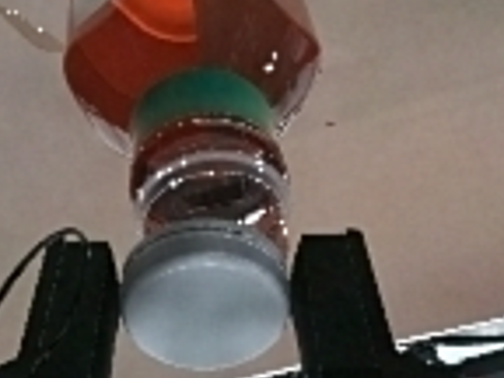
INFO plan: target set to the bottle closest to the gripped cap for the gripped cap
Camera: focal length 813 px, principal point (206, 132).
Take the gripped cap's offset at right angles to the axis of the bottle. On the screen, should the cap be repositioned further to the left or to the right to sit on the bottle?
It should be repositioned further to the right.

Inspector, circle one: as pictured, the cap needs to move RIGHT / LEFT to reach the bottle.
Right

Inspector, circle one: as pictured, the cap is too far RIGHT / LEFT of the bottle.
Left

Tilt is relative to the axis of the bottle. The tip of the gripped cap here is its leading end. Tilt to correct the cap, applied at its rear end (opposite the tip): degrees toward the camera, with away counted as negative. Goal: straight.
-4°

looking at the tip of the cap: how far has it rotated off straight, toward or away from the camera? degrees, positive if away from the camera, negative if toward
+4°

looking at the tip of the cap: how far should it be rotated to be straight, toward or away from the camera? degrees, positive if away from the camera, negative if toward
-4°

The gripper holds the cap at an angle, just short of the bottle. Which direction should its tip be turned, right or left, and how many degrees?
Left, 4 degrees

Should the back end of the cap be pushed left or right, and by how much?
Right, 4°

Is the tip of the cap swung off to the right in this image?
Yes.
